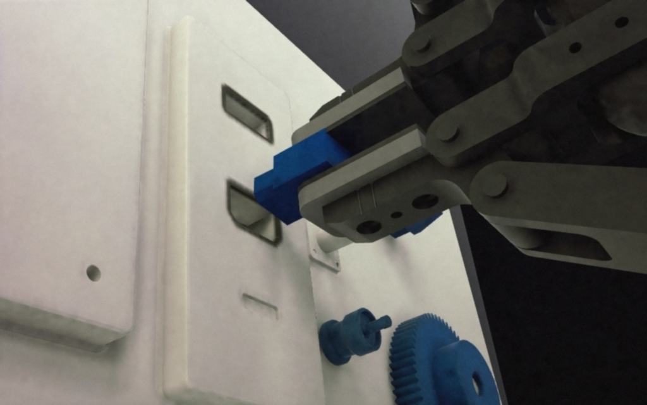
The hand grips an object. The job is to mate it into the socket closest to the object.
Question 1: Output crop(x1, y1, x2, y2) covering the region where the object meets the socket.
crop(210, 170, 310, 270)
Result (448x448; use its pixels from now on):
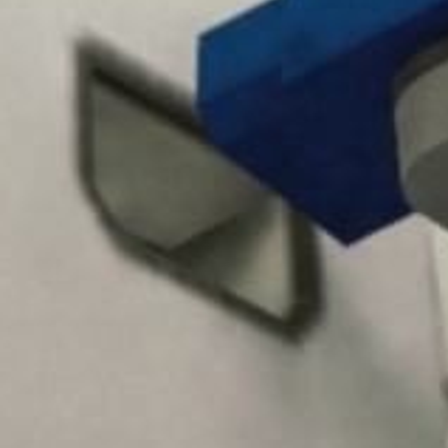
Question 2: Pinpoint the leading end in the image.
(282, 150)
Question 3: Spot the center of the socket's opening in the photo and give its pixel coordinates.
(204, 200)
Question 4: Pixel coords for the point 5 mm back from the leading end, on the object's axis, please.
(344, 118)
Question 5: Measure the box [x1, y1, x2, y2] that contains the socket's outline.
[94, 67, 306, 315]
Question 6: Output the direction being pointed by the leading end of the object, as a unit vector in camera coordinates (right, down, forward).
[-0.81, 0.40, 0.44]
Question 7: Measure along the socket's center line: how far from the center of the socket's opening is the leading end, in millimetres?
4.8 mm
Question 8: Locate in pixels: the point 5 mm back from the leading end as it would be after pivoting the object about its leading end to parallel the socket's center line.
(343, 118)
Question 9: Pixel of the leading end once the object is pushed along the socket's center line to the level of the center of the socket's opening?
(224, 181)
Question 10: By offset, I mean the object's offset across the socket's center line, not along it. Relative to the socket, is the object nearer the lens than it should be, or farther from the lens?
Farther
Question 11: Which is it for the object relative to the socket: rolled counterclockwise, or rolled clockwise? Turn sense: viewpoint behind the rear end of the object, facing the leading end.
clockwise
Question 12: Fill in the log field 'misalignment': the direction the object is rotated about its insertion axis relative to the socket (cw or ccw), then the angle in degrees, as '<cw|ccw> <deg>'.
cw 8
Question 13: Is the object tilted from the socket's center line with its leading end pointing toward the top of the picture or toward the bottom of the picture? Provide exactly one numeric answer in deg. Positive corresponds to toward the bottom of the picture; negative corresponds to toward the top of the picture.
-1
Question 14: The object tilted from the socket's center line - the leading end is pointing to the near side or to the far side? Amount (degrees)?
0°
